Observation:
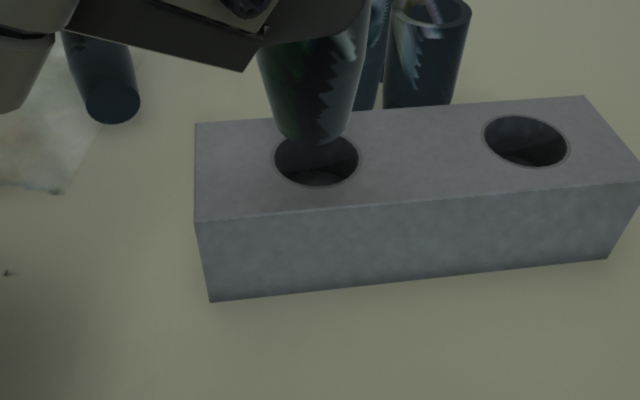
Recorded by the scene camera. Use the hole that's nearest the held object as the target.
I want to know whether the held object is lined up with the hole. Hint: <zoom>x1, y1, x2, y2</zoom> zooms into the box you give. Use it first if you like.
<zoom>170, 0, 480, 310</zoom>
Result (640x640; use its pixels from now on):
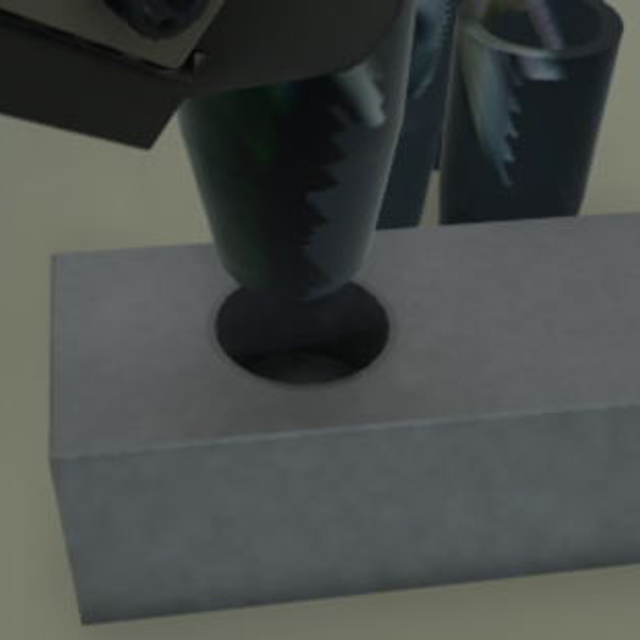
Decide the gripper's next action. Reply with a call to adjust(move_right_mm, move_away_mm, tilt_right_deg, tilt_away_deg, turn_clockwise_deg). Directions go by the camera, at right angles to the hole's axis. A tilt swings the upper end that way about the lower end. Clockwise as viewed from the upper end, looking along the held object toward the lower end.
adjust(1.4, -1.3, 1, 19, 0)
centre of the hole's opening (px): (302, 324)
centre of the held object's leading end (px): (292, 234)
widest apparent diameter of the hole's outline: 175 px
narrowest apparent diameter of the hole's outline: 114 px
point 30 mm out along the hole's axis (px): (307, 114)
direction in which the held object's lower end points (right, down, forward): [0.00, 0.45, 0.90]
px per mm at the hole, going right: 7.9
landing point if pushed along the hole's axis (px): (291, 317)
